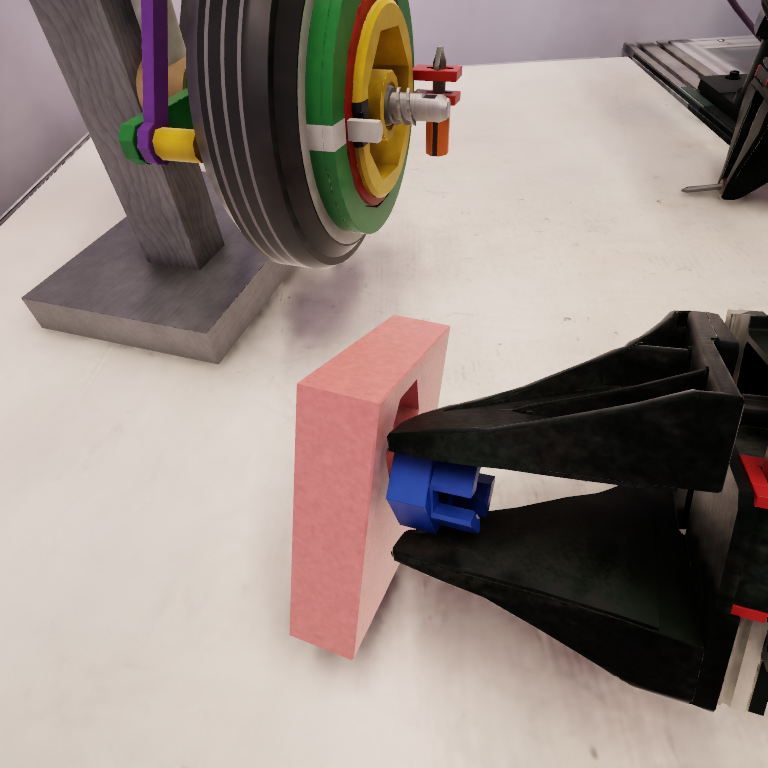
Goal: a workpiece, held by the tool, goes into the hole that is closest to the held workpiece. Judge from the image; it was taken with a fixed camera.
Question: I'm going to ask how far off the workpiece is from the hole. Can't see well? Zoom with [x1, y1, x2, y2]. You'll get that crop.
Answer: [270, 350, 550, 630]
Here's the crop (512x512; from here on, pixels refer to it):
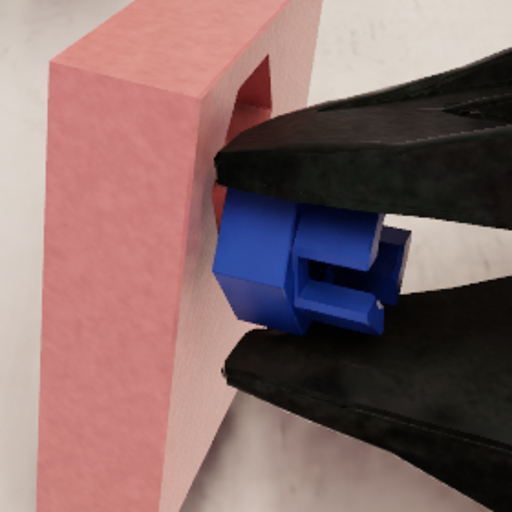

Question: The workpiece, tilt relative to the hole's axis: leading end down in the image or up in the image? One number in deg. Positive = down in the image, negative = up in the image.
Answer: 4

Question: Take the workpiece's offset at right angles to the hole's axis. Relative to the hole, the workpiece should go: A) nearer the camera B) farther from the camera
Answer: B

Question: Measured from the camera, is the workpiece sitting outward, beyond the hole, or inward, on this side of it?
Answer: Inward

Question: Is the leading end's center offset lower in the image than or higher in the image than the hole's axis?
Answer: lower

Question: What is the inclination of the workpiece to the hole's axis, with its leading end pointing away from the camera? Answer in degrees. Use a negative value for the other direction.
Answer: 10

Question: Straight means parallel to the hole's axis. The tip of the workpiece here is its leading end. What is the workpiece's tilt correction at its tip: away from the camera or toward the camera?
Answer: The tip needs 10° toward the camera.
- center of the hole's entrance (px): [244, 147]
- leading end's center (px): [253, 221]
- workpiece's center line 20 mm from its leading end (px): [367, 244]
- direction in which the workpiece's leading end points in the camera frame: [-0.90, -0.12, 0.43]
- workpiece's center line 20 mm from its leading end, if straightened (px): [369, 253]
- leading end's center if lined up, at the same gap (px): [278, 156]
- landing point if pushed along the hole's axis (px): [219, 211]
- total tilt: 11°
